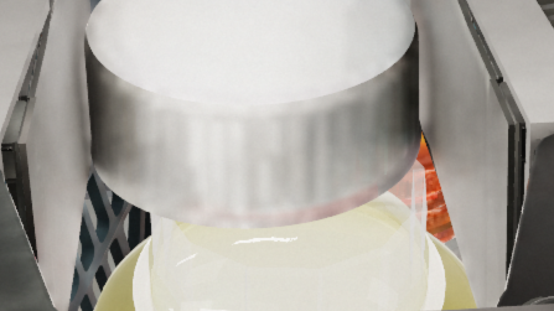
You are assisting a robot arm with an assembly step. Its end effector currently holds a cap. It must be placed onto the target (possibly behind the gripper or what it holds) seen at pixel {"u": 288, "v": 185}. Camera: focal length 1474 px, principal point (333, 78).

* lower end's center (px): (256, 138)
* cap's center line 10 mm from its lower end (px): (253, 64)
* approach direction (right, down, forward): [-0.01, 0.83, 0.55]
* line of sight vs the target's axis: 52 degrees
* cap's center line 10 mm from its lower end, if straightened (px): (254, 68)
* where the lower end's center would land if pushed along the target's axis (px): (256, 177)
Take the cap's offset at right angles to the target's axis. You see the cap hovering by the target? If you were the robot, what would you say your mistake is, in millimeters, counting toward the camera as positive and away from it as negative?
-1.7 mm
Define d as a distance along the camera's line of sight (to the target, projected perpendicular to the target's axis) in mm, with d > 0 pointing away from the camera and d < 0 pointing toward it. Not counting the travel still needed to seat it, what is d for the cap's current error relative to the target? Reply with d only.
1.7
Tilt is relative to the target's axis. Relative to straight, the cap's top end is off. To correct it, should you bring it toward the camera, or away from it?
toward
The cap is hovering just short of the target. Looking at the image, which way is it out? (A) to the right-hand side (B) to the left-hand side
B
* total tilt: 6 degrees
